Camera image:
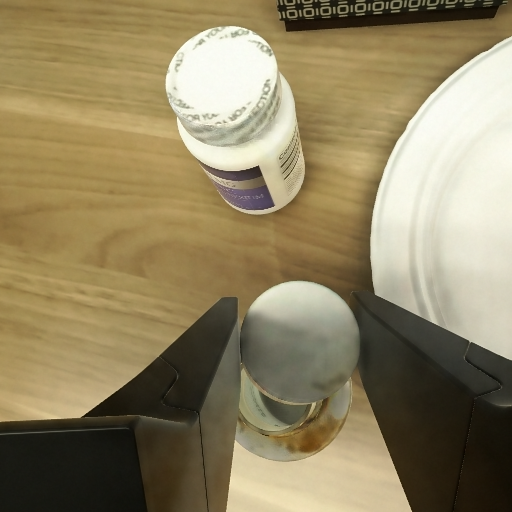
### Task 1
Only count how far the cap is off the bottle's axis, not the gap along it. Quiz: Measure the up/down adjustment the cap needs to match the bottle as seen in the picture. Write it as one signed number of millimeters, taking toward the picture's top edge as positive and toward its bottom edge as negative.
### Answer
-11.5 mm

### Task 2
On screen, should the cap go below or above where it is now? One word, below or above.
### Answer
below

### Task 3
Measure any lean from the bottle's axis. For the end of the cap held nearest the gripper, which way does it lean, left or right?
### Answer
right

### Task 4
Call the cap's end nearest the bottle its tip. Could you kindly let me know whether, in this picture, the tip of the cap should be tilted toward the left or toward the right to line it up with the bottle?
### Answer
The tip should be tilted toward the right.

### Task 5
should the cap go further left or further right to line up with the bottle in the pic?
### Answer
further left

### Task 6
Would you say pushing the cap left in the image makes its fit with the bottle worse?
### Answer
No

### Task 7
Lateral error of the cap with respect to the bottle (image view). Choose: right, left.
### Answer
Right

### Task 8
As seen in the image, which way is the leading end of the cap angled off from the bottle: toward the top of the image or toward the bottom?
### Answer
bottom
